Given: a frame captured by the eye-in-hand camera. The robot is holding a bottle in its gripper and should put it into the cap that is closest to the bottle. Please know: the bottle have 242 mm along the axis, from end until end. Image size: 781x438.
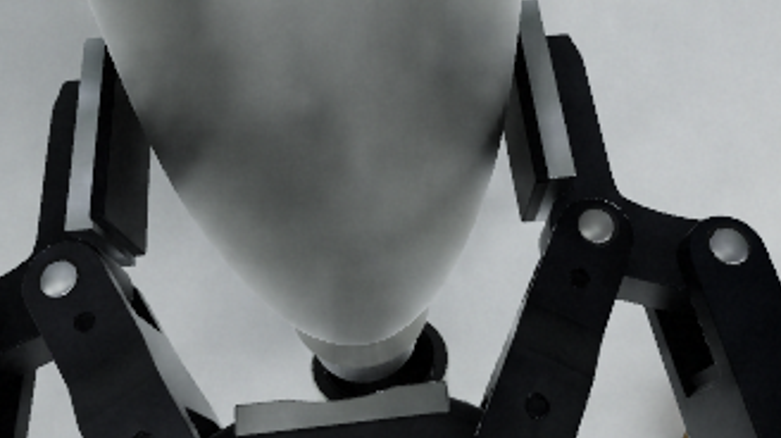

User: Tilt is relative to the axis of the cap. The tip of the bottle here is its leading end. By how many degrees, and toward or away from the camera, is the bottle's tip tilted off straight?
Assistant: 20 degrees, away from the camera.
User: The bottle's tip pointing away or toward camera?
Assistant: away
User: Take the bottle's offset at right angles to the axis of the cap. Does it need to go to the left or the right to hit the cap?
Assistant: right
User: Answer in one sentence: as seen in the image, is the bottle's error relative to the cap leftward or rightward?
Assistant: Its error is leftward.
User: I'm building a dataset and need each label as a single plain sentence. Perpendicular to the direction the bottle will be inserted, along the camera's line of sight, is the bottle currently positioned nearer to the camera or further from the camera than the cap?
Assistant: It is positioned further from the camera.
